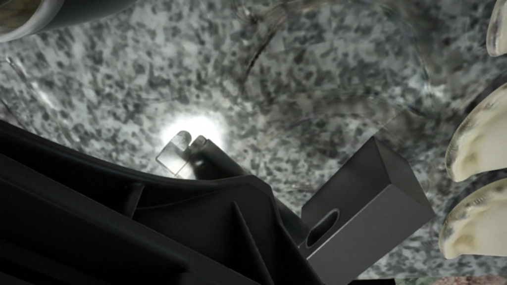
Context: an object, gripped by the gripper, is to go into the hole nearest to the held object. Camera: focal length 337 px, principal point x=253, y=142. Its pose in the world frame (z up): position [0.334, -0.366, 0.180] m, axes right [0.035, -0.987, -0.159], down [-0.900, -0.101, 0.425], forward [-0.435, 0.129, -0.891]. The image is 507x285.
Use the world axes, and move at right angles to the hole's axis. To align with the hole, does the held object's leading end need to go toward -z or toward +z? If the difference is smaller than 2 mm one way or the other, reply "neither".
-z
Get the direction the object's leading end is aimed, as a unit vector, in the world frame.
[-0.64, -0.77, -0.01]
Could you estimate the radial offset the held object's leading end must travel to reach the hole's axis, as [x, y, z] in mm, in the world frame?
[7.6, -4.8, -12.2]
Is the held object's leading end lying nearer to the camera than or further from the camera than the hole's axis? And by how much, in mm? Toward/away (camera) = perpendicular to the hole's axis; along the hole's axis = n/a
Nearer, 5.0 mm
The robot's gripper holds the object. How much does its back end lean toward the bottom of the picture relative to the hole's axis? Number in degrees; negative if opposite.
-6
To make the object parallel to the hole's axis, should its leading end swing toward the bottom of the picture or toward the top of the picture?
Up
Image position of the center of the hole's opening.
x=321, y=227
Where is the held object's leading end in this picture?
x=294, y=242
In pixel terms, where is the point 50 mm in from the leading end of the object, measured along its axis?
x=218, y=180
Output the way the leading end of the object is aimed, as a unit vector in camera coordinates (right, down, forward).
[0.74, 0.65, 0.19]
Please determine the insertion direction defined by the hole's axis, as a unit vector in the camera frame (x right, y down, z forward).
[0.82, 0.56, 0.12]
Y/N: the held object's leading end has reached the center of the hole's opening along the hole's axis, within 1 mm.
No
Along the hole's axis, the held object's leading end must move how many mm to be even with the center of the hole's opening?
10.7 mm
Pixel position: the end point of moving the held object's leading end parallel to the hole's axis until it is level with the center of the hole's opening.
x=311, y=254
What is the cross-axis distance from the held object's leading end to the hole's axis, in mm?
15.1 mm
